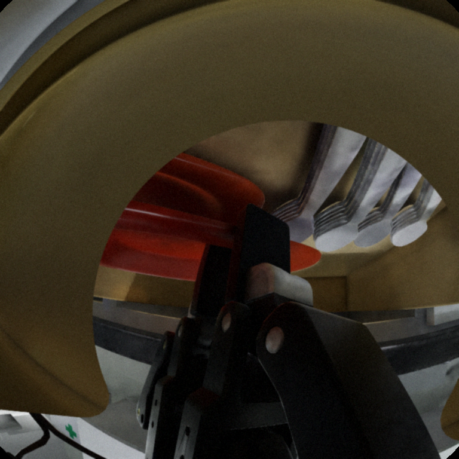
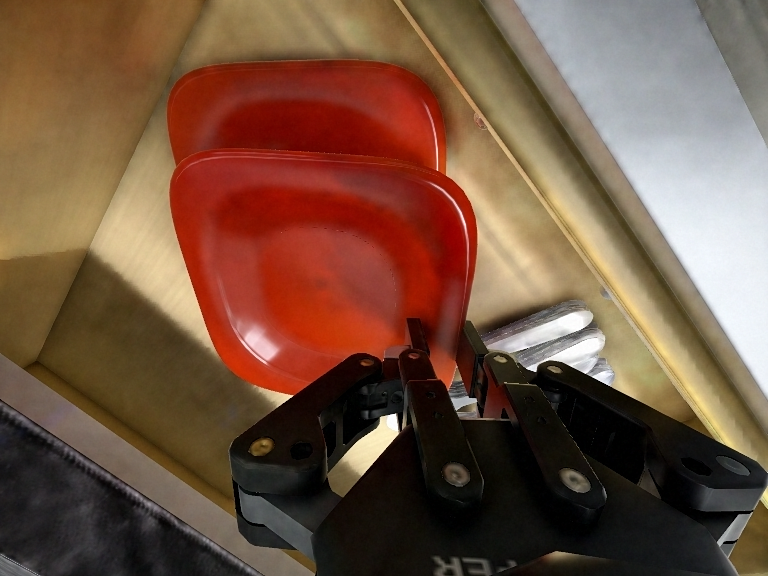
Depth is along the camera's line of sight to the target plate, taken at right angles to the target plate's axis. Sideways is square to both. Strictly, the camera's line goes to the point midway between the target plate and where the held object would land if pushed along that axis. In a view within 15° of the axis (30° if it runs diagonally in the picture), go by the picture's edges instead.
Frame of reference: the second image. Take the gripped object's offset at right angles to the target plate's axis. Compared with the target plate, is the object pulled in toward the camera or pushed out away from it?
Pushed out
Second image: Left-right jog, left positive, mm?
36.6 mm
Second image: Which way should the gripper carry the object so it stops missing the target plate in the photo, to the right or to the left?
It should carry it to the left.
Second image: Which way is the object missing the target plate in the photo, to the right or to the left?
It's missing it to the right.
